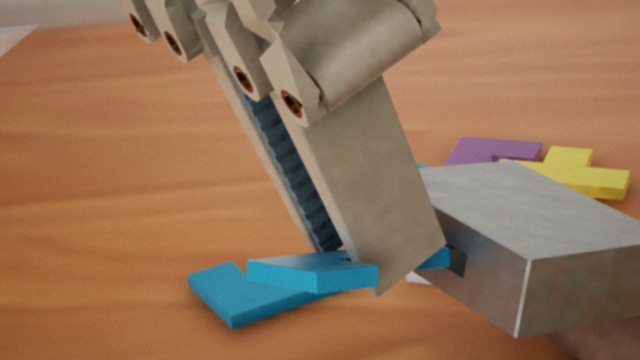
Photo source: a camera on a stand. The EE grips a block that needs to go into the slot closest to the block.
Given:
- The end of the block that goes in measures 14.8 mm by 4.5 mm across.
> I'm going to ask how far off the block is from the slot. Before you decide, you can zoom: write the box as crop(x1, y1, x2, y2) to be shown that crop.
crop(240, 90, 510, 360)
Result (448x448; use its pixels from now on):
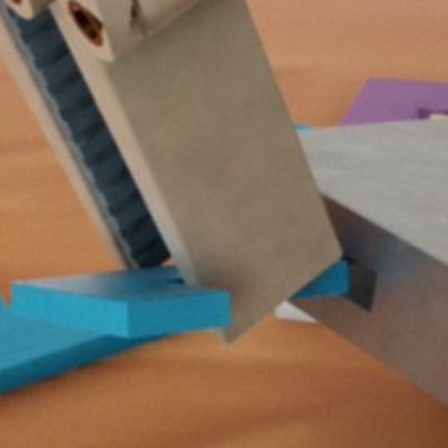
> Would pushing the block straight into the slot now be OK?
No. Roll the block 17° clockwise, as seen from its back end. Then slide it straight in.
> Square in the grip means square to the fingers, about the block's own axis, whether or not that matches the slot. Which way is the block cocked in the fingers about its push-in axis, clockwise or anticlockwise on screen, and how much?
anticlockwise, 16°
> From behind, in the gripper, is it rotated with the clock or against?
against
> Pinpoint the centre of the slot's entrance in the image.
(338, 271)
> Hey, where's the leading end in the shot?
(315, 272)
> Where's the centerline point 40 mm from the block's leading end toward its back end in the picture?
(69, 299)
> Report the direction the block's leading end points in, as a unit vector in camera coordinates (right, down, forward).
[0.85, -0.06, 0.52]
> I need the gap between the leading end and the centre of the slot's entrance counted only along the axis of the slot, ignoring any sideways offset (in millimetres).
3.9 mm
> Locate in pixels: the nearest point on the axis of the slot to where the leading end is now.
(316, 274)
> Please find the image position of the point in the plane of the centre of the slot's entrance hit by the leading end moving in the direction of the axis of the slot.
(337, 269)
